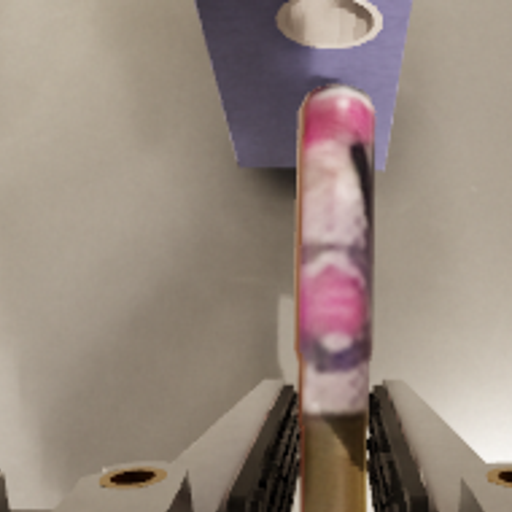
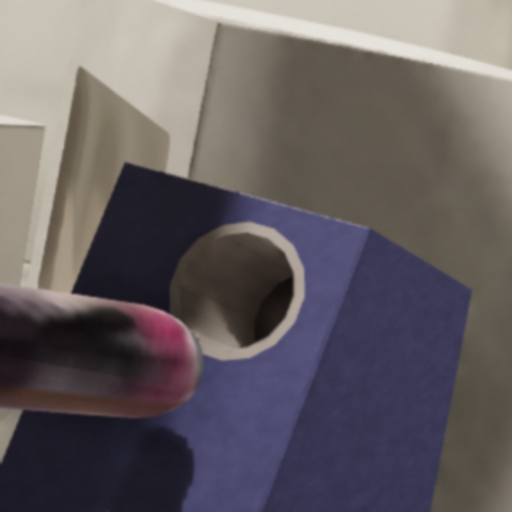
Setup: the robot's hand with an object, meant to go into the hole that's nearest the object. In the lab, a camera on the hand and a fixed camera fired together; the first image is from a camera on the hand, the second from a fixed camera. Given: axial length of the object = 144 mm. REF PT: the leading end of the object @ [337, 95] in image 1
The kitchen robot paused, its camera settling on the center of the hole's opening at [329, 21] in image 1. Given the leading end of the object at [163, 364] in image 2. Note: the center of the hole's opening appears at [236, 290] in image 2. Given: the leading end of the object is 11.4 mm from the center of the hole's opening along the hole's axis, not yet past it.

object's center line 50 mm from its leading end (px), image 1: [333, 312]
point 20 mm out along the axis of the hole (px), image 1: [323, 91]
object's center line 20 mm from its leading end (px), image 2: [57, 351]
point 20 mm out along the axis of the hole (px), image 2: [146, 245]
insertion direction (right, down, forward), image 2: [0.43, 0.33, 0.84]
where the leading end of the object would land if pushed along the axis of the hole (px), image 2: [214, 385]
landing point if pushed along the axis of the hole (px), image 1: [340, 57]

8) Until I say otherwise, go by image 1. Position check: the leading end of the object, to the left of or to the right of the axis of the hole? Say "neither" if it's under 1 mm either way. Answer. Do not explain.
right

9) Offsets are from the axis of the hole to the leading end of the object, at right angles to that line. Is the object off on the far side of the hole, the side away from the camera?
Yes

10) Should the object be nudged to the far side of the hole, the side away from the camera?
No

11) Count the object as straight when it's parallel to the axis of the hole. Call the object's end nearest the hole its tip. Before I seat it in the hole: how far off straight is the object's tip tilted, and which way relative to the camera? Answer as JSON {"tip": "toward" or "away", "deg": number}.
{"tip": "toward", "deg": 10.1}

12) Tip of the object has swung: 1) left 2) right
1

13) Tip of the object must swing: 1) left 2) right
2
